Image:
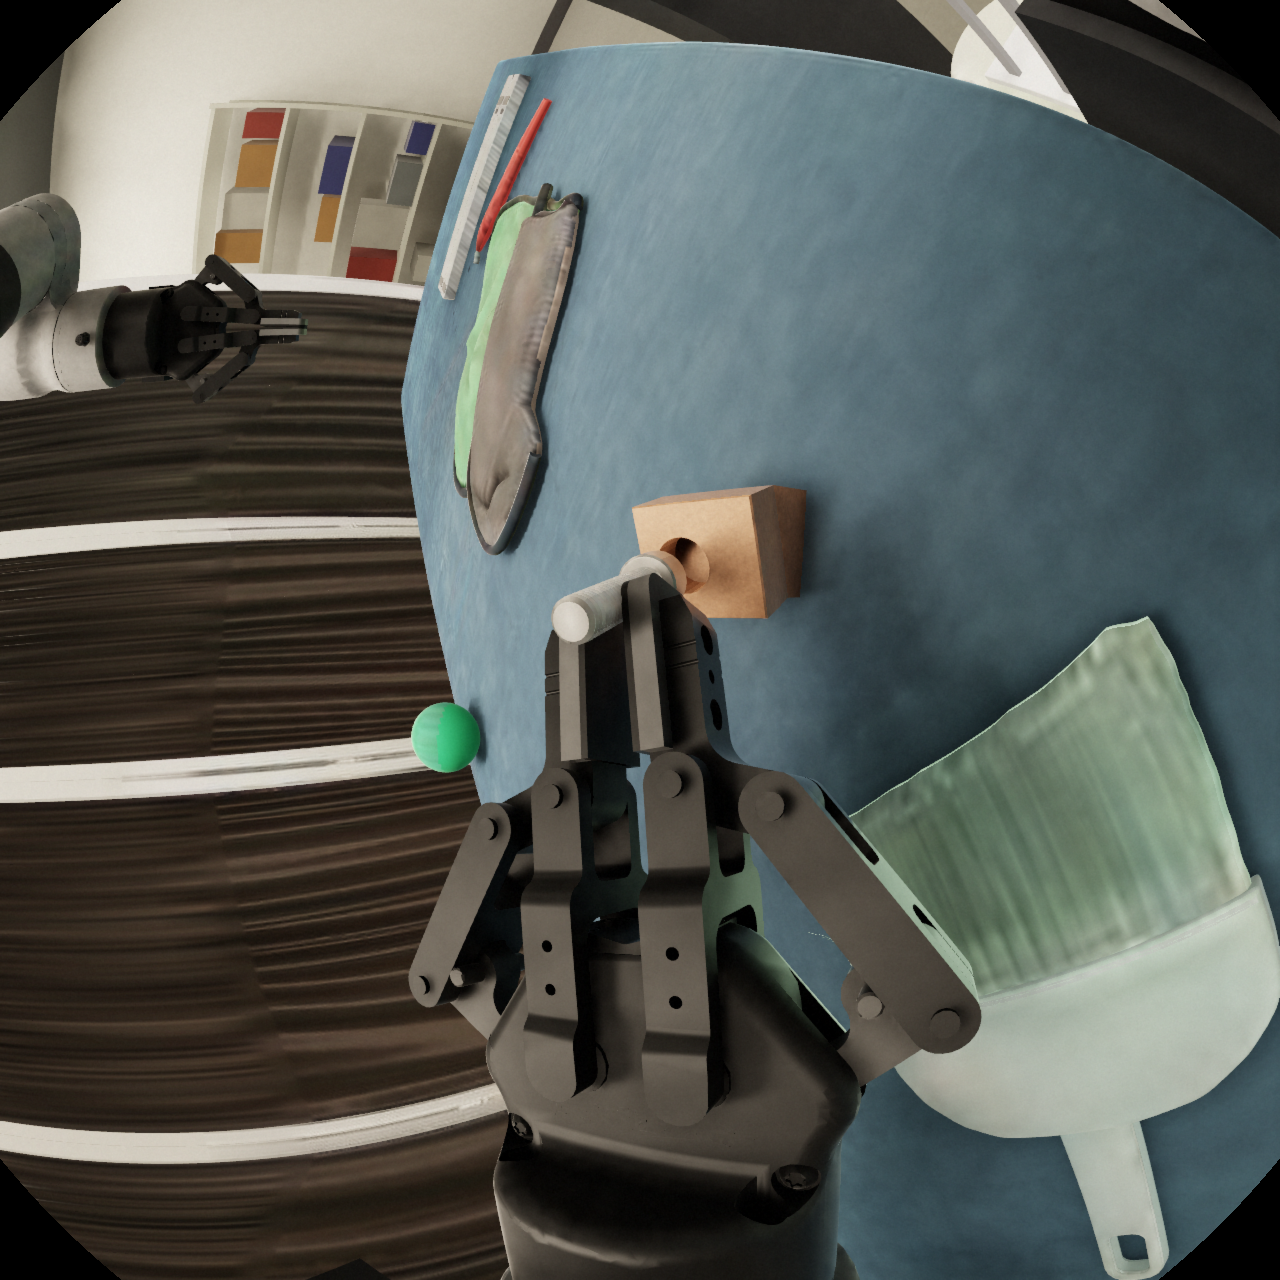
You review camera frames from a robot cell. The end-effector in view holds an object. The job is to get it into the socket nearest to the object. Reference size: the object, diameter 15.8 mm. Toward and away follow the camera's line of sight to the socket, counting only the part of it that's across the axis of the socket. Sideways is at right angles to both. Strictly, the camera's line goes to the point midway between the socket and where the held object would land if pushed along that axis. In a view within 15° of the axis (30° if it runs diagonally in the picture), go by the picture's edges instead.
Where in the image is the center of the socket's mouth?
x=682, y=565
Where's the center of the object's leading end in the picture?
x=659, y=579
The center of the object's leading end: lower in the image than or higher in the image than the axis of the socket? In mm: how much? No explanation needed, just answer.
0.0 mm
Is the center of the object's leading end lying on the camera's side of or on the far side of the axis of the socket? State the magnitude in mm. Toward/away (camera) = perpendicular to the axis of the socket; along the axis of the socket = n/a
0.6 mm to the camera's side
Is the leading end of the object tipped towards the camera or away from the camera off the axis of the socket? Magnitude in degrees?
13° away
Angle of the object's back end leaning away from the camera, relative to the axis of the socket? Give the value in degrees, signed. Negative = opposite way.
-13
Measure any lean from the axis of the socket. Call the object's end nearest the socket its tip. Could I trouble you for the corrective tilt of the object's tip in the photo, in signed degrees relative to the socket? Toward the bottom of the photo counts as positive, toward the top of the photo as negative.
-2°
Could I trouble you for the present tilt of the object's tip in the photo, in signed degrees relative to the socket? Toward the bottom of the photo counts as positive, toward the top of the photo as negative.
+2°
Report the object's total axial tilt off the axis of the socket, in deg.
13
